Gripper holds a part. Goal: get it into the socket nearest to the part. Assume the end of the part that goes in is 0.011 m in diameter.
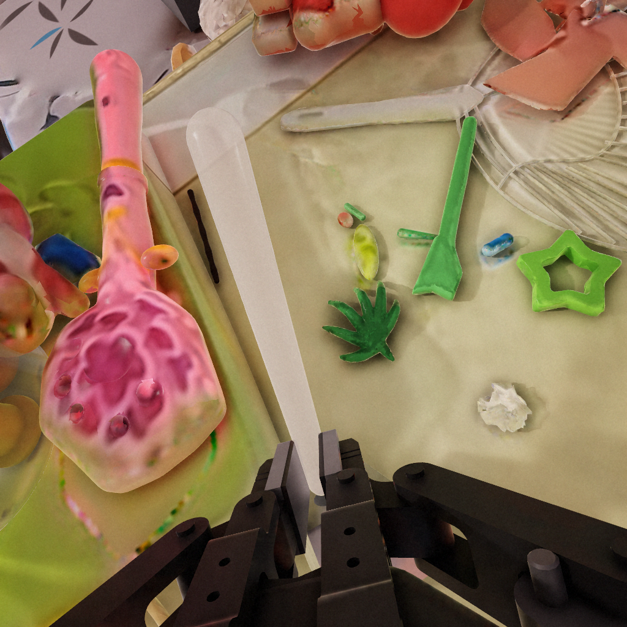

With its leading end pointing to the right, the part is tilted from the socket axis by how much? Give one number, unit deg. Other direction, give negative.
-3
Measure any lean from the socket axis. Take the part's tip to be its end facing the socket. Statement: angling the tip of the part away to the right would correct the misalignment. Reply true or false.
true
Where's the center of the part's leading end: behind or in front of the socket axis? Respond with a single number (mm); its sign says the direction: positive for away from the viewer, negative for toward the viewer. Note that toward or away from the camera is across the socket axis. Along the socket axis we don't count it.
0
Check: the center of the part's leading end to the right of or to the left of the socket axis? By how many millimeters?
Left, 2 mm
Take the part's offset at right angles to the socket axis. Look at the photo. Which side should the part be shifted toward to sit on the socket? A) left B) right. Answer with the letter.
B
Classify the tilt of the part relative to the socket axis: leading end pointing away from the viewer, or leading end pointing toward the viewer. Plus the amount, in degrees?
Away, 5°
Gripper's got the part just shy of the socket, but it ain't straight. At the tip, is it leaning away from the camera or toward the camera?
Away
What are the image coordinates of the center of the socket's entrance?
(330, 495)
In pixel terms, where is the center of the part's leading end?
(324, 492)
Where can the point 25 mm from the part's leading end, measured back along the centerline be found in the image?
(306, 434)
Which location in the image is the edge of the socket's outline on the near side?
(333, 503)
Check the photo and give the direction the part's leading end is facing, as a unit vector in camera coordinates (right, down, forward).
[0.28, 0.95, 0.15]
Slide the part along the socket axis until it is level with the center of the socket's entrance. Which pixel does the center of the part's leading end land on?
(326, 497)
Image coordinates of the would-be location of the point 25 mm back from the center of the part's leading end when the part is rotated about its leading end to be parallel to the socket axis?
(302, 433)
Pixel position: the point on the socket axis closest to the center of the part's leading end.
(328, 490)
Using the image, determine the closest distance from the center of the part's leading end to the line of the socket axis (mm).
2 mm
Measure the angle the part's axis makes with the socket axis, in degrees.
6°
